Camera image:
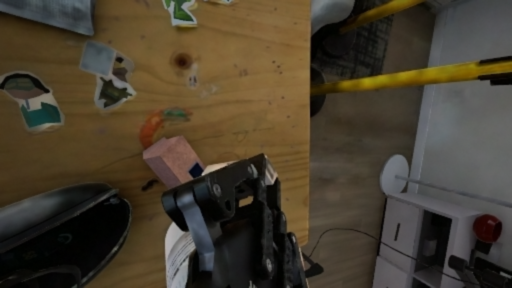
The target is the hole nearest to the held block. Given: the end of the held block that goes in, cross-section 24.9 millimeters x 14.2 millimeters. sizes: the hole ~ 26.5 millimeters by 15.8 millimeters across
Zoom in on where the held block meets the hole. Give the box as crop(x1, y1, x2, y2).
crop(150, 110, 290, 250)
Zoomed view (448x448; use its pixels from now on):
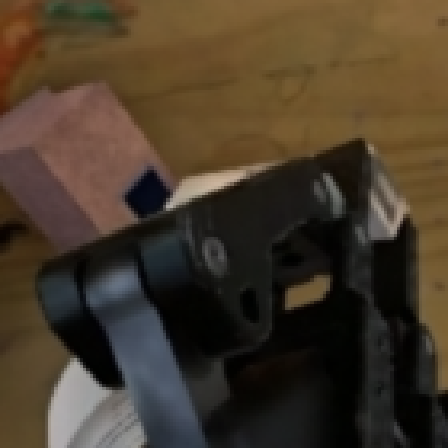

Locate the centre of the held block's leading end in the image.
[195, 218]

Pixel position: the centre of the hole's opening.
[159, 210]

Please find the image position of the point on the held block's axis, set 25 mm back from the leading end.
[250, 210]

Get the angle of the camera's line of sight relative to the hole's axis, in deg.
39

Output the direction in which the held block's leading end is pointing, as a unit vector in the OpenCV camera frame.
[-0.82, 0.18, 0.55]

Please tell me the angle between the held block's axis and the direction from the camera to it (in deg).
44

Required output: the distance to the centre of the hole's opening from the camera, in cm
26.0 cm

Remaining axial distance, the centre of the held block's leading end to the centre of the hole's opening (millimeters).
13.9 mm

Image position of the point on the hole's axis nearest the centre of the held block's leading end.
[186, 207]

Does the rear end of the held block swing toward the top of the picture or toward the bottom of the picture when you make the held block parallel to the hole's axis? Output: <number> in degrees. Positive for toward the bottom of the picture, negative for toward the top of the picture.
1

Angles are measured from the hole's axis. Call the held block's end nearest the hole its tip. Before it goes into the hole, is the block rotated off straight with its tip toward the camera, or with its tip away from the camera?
It's rotated with its tip toward the camera.

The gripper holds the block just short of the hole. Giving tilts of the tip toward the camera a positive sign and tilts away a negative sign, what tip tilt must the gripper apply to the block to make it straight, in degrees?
-2°

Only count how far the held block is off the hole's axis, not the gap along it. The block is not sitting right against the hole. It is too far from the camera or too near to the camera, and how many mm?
Too far from the camera, by 3.3 mm.

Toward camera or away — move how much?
3.3 mm toward the camera.
